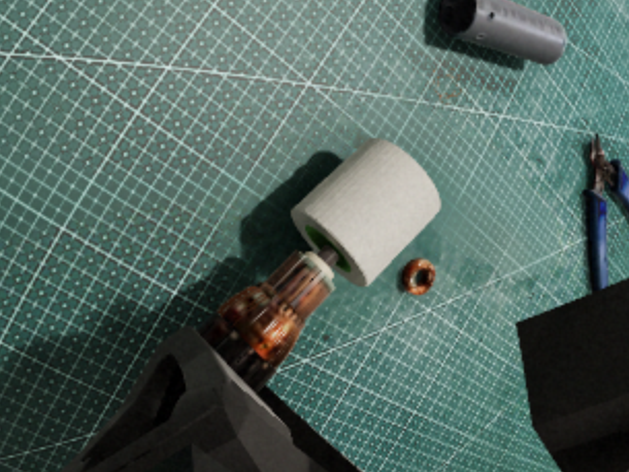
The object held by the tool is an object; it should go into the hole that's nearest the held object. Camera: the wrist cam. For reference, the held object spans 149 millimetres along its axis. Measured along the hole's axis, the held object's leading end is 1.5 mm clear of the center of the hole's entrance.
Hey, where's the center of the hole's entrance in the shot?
(327, 249)
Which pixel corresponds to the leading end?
(332, 251)
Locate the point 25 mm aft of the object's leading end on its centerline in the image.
(282, 302)
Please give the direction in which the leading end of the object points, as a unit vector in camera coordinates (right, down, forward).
[0.69, -0.68, 0.24]
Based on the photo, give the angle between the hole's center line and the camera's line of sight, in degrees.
77
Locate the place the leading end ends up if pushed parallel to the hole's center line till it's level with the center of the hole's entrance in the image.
(335, 248)
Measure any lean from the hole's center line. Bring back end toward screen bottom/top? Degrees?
Toward screen top, 2°
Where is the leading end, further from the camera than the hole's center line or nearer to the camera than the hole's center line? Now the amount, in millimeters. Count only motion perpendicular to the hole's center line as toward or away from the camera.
Can't tell exactly from this view: somewhere between 19.0 mm nearer and 4.0 mm nearer. I'd look again from closer, or from another side.
